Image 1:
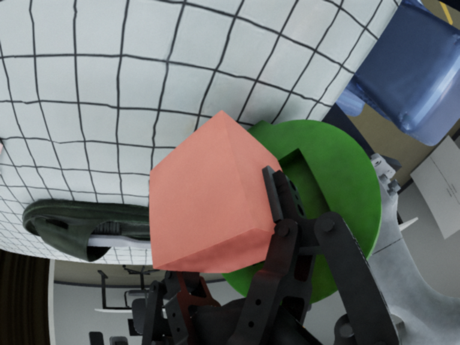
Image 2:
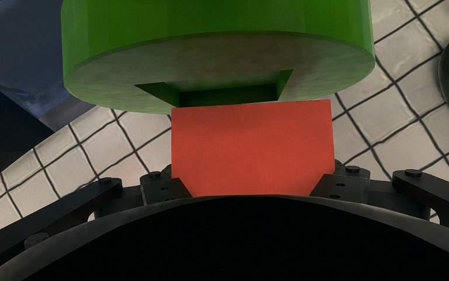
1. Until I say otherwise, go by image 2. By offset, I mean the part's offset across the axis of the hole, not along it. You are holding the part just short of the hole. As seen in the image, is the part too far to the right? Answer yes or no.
Yes
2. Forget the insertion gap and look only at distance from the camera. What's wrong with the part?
Too close to the camera.
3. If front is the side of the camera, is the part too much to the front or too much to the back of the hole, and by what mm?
Too much to the front, 5.2 mm.
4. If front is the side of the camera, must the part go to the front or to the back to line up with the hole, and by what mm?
To the back, 5.2 mm.
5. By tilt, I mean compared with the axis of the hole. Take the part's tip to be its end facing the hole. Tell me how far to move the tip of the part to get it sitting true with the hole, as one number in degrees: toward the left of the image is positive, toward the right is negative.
2°
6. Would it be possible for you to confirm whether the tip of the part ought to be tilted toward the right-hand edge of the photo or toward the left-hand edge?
It ought to be tilted toward the left-hand edge.
